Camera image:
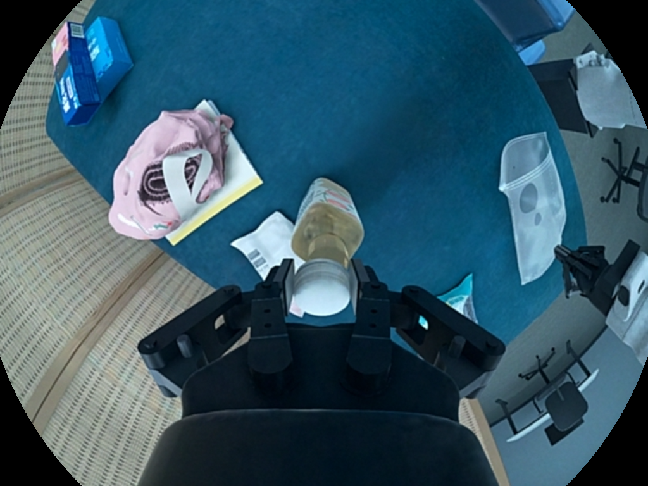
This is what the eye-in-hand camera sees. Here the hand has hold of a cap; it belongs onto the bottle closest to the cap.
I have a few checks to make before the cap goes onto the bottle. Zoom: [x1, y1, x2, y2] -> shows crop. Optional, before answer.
[260, 200, 370, 310]
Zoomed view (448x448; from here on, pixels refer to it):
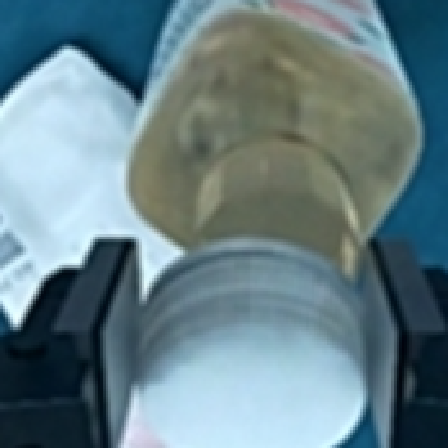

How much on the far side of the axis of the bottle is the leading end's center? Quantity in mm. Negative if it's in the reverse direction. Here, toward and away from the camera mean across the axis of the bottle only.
0.4

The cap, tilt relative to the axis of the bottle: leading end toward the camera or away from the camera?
Toward

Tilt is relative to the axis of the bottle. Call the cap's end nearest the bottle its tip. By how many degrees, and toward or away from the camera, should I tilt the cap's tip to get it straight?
10 degrees, away from the camera.

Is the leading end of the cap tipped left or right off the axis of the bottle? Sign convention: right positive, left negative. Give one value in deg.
0

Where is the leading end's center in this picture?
(251, 322)

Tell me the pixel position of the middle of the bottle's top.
(276, 261)

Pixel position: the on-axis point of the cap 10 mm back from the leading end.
(251, 365)

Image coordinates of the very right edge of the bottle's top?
(361, 260)

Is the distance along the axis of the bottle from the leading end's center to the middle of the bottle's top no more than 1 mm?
No

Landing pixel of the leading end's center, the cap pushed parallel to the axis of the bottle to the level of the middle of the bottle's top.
(251, 264)
